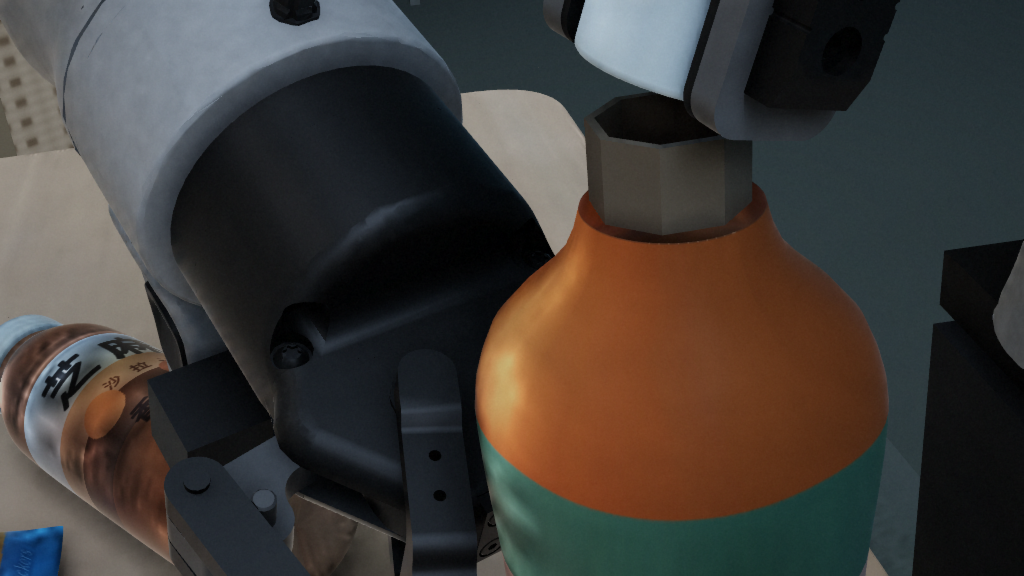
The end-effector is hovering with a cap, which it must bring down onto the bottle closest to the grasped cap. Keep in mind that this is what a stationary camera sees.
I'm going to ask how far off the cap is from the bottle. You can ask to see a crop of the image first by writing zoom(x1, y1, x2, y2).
zoom(530, 0, 820, 290)
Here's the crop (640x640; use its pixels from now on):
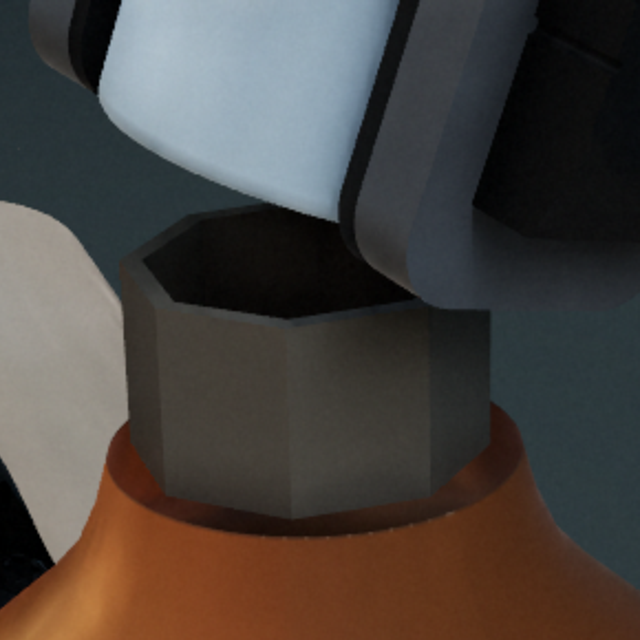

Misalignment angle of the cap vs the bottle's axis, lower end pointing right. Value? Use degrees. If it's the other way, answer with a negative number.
-18

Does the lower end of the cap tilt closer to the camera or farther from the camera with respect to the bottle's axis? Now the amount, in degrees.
5 degrees closer

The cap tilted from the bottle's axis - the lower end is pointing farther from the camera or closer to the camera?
closer

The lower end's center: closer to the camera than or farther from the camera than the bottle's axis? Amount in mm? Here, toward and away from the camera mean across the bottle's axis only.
0.4 mm closer

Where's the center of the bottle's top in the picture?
(302, 257)

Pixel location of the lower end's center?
(314, 161)

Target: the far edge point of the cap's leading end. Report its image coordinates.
(306, 108)

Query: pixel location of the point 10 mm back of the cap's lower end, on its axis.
(361, 12)

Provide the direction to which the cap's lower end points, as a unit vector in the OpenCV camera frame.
[-0.25, 0.88, 0.41]

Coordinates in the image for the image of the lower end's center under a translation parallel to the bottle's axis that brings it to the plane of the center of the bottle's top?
(316, 258)
